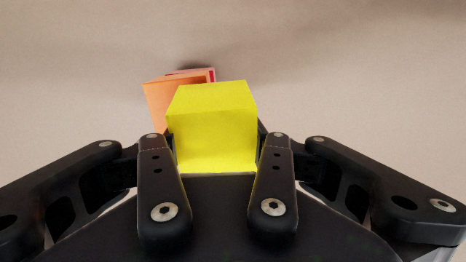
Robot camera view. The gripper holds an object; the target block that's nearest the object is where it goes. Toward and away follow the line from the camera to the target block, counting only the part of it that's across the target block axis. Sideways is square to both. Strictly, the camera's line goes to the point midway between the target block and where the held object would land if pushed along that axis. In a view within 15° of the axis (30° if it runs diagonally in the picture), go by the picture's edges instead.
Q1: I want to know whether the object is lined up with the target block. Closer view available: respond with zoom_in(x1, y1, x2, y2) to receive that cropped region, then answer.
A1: zoom_in(100, 10, 330, 240)
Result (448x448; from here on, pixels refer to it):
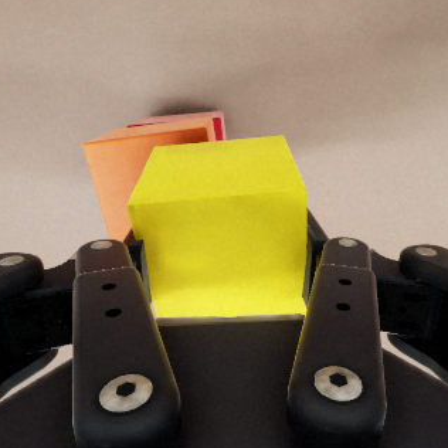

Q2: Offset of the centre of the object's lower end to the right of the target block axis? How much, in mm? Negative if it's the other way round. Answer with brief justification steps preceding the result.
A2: Leading end at (226, 199), target block at (157, 195)
Gap along the axis ≈ 6.2 mm
Pushed straight on, it lands at (226, 194)
Its miss has a component of 65.2 px to the right
Scale that way ≈ 2.44 px/mm
Offset = 65.2 / 2.44 = 26.7 mm
So: 26.7

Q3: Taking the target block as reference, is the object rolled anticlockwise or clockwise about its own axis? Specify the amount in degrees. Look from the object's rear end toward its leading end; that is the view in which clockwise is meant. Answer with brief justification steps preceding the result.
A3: Across its leading end, its midline runs from (166, 204) to (286, 193)
Matched to the target block, that would run from (166, 207) to (285, 191)
So it's rolled about 3° clockwise
So: Clockwise, 3°

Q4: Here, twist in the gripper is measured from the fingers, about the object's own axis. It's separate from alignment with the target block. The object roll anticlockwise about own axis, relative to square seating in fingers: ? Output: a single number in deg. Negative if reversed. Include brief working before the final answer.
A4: Across its leading end, its midline runs from (166, 204) to (286, 193)
Square in the fingers, that would run from (165, 198) to (285, 199)
So it's rolled about 6° anticlockwise
So: 6

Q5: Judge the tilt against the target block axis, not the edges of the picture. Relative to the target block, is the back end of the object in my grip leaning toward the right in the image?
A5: Yes

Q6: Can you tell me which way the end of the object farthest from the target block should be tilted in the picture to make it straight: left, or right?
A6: Left

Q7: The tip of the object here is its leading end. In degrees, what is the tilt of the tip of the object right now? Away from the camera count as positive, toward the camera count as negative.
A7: -9°

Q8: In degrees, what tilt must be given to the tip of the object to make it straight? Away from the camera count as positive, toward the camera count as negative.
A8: +9°
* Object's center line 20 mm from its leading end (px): (226, 223)
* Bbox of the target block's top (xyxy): [80, 125, 226, 257]
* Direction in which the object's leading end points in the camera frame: [-0.07, -0.52, 0.85]
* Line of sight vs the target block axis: 19°
